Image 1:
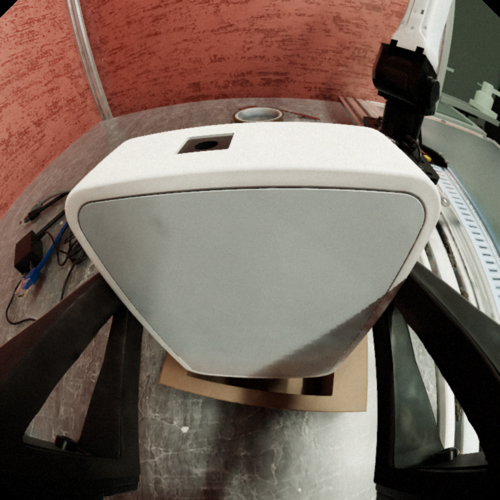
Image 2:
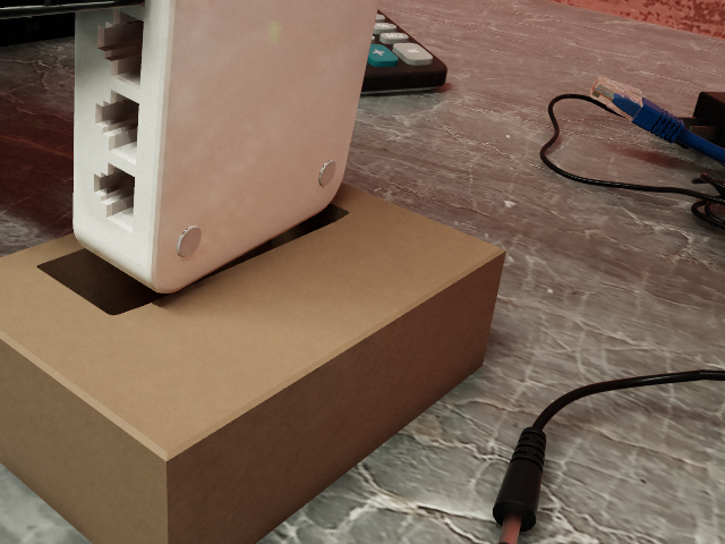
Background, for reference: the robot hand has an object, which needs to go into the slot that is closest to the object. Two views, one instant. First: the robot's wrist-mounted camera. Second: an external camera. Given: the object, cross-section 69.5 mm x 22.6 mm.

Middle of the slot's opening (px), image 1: x=261, y=363
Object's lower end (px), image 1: x=260, y=357
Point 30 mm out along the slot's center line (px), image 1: x=259, y=349
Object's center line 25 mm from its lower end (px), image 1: x=258, y=338
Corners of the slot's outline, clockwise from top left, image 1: x=198, y=327, x=335, y=344, x=332, y=396, x=185, y=375
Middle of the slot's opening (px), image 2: x=209, y=237
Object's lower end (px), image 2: x=220, y=229
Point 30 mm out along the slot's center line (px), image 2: x=210, y=115
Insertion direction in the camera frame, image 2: [-0.10, 0.87, 0.48]
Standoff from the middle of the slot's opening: 2.6 mm
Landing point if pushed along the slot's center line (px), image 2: x=220, y=239
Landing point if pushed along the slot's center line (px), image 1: x=260, y=358
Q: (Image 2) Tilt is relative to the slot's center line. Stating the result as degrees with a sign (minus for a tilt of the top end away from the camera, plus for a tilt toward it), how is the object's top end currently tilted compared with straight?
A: +4.1°
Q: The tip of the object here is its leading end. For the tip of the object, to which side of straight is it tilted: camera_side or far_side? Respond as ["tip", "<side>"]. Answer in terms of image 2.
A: ["tip", "far_side"]
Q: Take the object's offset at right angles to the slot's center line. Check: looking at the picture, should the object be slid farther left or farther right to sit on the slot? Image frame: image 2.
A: Farther left
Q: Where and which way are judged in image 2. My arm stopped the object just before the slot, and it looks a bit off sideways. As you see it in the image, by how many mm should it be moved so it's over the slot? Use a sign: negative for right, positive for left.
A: +2.5 mm
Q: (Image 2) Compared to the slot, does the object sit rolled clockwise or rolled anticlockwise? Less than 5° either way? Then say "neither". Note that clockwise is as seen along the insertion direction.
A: Anticlockwise
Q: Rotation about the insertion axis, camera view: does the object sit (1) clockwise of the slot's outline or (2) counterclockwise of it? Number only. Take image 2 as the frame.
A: 2
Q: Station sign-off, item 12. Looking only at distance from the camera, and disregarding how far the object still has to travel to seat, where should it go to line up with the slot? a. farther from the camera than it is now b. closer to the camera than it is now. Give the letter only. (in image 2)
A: a
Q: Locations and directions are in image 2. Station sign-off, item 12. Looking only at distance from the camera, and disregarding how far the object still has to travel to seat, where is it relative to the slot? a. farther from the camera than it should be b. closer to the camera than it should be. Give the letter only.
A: b
